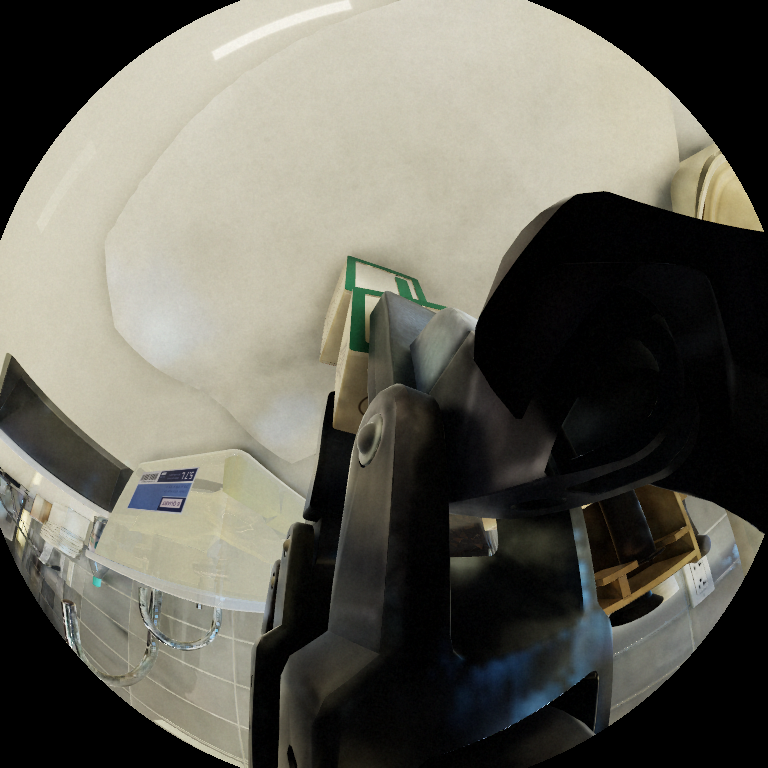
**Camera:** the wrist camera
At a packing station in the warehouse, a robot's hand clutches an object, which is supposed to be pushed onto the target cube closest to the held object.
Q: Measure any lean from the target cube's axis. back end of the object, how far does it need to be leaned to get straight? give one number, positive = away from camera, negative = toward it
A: +2°

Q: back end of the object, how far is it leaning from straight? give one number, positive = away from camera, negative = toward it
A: -2°

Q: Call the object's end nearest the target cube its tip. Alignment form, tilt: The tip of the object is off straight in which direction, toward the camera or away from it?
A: The tip is off straight by 2° away from the camera.

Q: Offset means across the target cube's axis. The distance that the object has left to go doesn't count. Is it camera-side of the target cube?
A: Yes.

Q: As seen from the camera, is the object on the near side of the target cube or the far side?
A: near

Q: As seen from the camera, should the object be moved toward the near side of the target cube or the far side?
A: far

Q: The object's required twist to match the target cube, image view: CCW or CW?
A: CW

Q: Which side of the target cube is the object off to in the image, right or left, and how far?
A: Right, 5 mm

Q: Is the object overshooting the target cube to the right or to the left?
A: right

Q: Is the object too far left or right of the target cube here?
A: right
